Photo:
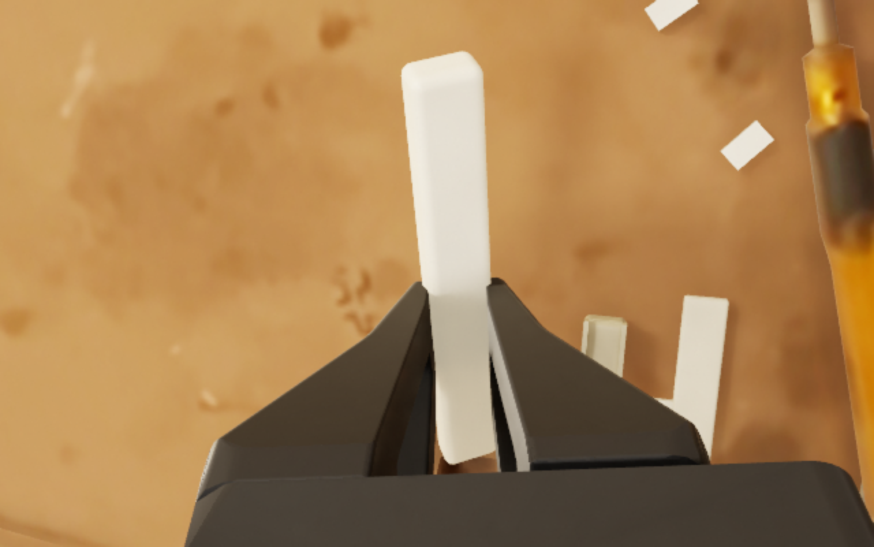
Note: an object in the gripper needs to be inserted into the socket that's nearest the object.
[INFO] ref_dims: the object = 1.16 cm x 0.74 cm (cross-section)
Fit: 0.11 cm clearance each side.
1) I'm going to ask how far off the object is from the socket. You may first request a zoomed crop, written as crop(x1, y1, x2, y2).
crop(340, 257, 630, 547)
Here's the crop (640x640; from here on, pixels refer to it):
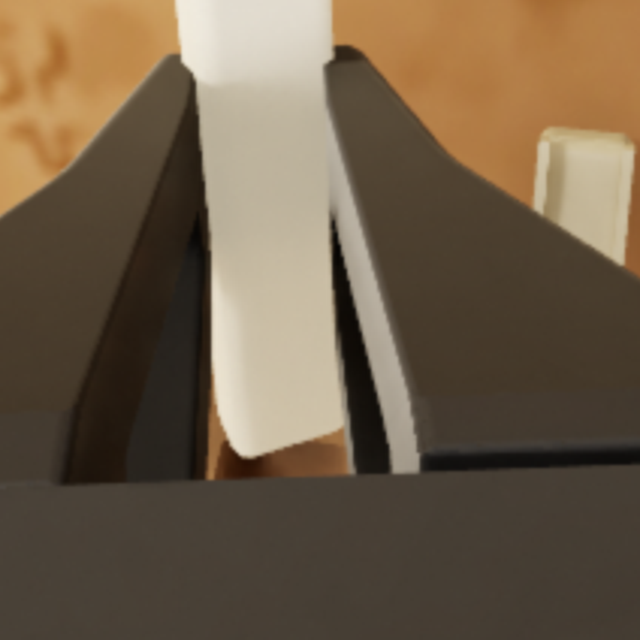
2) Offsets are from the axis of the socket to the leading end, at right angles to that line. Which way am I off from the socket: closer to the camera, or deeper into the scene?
Closer to the camera.
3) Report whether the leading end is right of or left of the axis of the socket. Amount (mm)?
0 mm
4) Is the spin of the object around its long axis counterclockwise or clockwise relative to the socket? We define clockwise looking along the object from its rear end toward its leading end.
Counterclockwise
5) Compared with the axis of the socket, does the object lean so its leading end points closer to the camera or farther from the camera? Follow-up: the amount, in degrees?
Closer, 0.7°
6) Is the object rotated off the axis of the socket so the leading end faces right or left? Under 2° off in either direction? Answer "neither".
neither
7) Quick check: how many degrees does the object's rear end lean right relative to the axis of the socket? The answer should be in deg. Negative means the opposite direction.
-1.3
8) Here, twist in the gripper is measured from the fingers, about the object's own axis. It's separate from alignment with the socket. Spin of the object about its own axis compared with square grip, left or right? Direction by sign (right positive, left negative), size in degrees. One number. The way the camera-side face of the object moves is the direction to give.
+18.4
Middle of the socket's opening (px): [282, 475]
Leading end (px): [282, 423]
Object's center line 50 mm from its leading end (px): [255, 36]
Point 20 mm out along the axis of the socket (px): [277, 350]
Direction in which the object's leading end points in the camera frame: [0.07, 0.75, 0.66]
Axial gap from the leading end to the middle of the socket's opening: 13 mm
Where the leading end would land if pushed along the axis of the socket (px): [285, 503]
